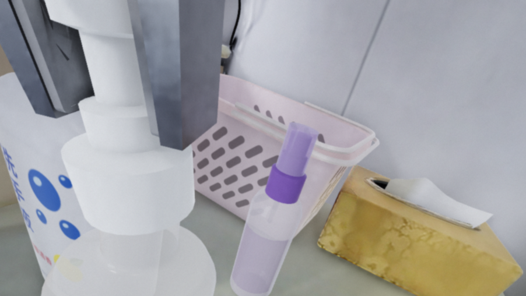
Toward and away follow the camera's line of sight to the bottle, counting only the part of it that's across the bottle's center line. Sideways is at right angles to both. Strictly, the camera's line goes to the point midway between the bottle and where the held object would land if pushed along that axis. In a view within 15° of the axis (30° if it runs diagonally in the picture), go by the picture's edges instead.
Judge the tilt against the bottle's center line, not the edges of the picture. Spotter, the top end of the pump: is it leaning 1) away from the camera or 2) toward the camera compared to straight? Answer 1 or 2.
2
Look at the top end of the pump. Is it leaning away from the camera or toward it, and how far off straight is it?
Toward the camera, 2 degrees
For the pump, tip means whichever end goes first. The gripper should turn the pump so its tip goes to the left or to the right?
So the tip goes to the left.
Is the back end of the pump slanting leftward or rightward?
It slants leftward.
